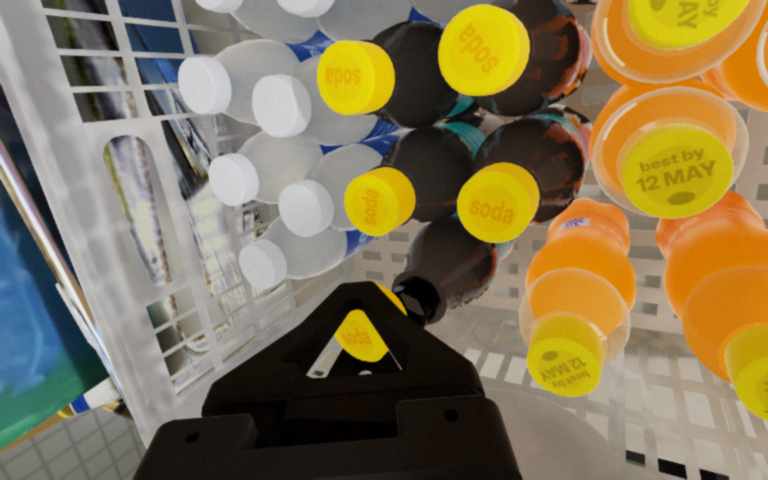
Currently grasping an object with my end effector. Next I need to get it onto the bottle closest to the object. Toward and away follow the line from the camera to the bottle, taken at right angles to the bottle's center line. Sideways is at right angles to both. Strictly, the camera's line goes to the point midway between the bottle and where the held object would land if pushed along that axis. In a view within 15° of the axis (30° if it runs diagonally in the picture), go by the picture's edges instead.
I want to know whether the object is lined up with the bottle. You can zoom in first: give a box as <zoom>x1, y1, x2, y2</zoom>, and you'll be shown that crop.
<zoom>330, 230, 450, 350</zoom>
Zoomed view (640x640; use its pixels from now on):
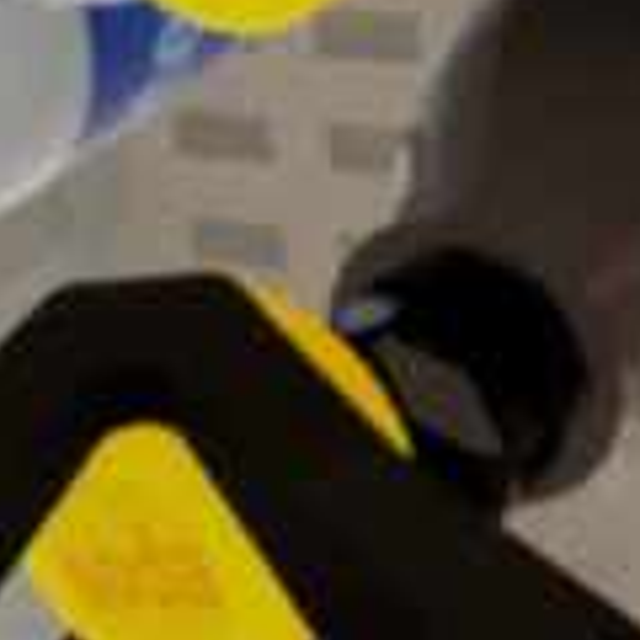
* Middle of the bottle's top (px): (402, 439)
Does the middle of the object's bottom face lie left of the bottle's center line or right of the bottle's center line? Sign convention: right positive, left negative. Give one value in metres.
-0.009
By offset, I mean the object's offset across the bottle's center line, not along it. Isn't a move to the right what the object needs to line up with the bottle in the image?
Yes
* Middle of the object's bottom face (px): (270, 425)
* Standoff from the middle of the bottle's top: 0.014 m
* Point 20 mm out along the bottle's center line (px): (294, 561)
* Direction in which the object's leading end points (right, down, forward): [0.55, -0.44, 0.71]
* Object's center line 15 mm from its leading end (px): (161, 536)
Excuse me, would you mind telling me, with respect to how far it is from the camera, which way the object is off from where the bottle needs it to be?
Too near the camera
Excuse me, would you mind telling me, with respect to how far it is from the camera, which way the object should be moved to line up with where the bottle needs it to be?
Farther from the camera
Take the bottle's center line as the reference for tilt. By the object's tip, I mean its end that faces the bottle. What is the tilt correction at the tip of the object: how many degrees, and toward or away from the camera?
9.8° away from the camera
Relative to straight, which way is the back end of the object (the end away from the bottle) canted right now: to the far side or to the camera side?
Far side
